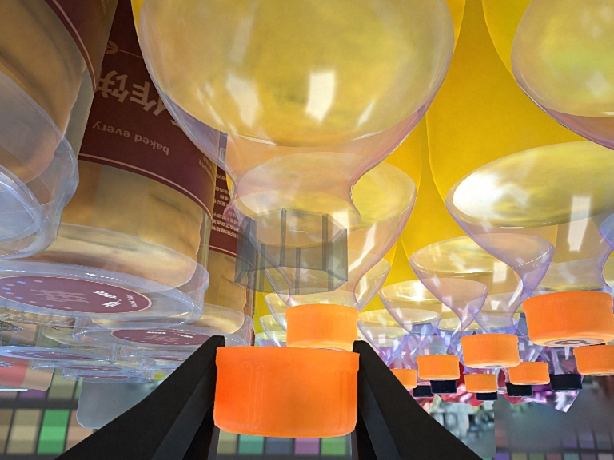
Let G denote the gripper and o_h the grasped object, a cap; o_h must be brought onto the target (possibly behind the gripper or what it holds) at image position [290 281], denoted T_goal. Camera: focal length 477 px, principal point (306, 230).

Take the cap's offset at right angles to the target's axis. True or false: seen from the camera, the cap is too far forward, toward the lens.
False

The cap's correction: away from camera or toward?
Toward the camera.

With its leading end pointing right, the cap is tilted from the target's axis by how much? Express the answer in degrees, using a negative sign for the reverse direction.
1

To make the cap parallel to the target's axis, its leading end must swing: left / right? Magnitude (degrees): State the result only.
left, 1°

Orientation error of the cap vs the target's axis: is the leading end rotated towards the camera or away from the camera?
towards

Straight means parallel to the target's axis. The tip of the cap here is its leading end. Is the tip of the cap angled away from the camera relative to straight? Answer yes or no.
no
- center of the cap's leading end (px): (288, 351)
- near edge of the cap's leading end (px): (288, 347)
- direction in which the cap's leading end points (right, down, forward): [0.04, -0.95, 0.30]
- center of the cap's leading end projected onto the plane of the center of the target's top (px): (290, 284)
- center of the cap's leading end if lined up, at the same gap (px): (288, 350)
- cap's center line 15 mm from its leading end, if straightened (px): (286, 424)
